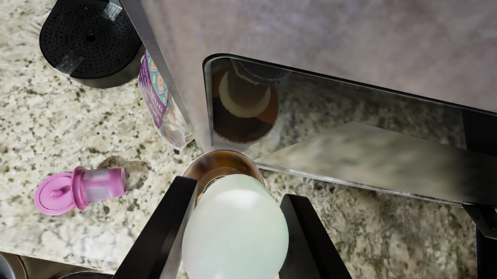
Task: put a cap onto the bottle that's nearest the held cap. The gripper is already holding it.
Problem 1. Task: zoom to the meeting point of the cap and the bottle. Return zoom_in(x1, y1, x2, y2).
zoom_in(130, 139, 270, 279)
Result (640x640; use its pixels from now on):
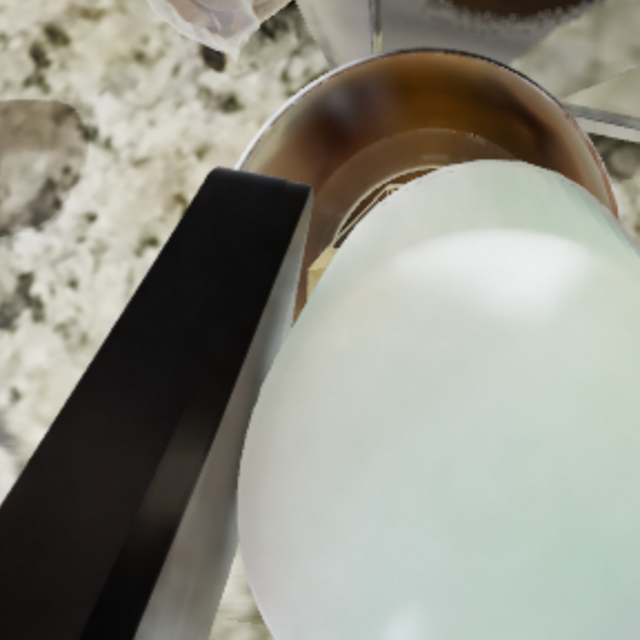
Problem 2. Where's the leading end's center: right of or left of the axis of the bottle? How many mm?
right, 3 mm
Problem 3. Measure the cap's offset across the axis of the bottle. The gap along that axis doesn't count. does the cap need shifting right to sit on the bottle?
no
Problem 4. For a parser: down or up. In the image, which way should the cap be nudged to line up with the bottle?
up
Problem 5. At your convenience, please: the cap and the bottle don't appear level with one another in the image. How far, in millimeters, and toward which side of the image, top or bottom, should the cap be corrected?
Toward the top, 1 mm
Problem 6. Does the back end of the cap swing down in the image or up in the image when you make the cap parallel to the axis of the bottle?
up
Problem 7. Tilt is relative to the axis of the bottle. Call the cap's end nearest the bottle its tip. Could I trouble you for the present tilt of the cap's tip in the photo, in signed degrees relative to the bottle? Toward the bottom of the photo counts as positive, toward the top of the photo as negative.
-7°
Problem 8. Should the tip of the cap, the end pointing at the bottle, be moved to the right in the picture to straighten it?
No
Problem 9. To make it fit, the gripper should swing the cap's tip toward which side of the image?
Left
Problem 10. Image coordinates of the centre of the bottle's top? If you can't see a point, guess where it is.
(441, 318)
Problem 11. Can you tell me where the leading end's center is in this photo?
(483, 335)
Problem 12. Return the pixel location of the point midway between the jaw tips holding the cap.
(498, 296)
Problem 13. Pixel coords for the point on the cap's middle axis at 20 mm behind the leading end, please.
(501, 433)
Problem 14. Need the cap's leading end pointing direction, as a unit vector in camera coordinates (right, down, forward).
[-0.13, 0.06, 0.99]
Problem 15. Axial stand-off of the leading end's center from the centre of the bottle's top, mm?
Unclear when looking along the axis: probably 2 to 13 mm. A side view would settle it.
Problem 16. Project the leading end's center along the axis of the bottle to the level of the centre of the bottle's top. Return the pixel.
(479, 327)
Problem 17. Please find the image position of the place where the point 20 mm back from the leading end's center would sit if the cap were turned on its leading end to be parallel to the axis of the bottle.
(514, 391)
